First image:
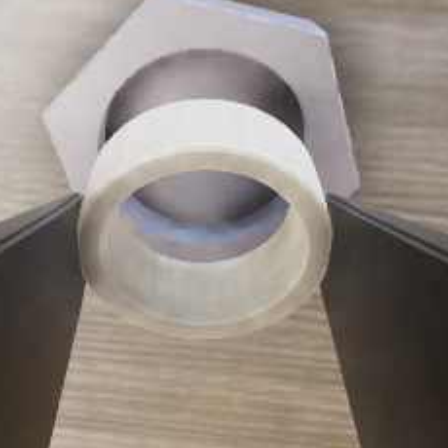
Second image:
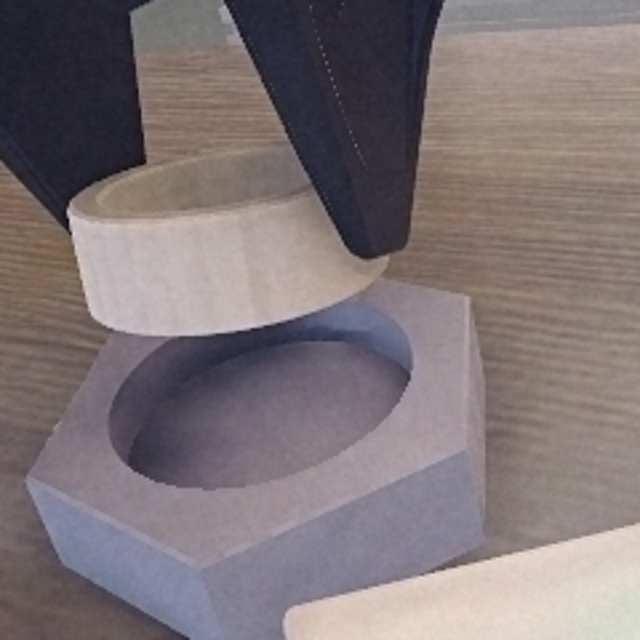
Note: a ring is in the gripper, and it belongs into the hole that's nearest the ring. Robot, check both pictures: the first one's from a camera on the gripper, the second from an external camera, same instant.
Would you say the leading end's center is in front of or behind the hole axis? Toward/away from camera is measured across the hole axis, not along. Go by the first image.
behind
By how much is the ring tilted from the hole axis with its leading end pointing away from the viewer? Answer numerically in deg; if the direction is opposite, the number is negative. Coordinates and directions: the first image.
-11
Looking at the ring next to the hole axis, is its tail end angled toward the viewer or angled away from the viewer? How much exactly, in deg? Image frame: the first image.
11° away
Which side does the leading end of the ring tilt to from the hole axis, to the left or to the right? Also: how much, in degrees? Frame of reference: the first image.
1° left
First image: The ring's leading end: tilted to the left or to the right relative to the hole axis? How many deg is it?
1° left
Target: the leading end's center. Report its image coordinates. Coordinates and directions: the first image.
(203, 197)
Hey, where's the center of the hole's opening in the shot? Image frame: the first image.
(204, 152)
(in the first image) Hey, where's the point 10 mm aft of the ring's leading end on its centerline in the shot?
(204, 234)
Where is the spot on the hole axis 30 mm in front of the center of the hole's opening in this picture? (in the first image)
(205, 224)
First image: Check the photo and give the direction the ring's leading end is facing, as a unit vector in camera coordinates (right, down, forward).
[-0.01, -0.49, 0.87]
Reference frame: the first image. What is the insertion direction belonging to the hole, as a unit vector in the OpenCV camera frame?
[0.00, -0.31, 0.95]
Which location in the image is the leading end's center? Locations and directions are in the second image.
(239, 276)
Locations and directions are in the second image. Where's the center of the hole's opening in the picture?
(259, 380)
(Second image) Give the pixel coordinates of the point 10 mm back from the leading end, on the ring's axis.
(227, 208)
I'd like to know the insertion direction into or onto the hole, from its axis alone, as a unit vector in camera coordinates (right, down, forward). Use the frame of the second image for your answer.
[0.22, 0.88, 0.42]
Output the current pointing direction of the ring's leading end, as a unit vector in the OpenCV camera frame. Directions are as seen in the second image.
[0.15, 0.95, 0.26]
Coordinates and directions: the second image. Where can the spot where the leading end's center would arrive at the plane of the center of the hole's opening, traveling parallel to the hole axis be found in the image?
(267, 370)
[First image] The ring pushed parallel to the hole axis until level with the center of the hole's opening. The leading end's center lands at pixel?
(203, 162)
